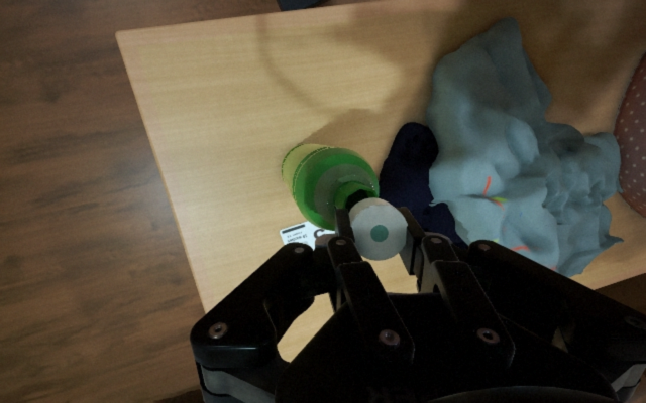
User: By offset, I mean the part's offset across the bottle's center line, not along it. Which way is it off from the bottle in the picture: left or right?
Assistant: Right
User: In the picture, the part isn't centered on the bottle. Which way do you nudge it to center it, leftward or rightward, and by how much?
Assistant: Leftward, 4 mm
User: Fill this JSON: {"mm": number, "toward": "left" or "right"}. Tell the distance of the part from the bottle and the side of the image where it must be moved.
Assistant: {"mm": 4, "toward": "left"}
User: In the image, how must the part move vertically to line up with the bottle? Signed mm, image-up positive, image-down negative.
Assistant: +8 mm
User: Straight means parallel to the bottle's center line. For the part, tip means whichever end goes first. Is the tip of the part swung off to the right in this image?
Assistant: Yes.
